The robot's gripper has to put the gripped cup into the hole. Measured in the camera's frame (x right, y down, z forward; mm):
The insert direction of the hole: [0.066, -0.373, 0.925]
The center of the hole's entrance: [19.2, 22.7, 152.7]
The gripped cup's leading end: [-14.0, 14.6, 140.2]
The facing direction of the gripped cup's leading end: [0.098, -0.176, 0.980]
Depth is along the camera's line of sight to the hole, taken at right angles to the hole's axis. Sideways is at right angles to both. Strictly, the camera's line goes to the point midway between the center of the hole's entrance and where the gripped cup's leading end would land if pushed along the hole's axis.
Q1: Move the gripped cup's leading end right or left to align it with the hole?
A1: right
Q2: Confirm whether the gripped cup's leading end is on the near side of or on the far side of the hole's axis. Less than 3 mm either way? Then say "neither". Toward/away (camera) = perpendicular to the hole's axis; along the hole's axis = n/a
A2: near side
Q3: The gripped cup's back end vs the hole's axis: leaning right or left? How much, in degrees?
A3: left, 3°
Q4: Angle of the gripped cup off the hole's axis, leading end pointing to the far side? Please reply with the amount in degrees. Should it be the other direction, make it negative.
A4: 12
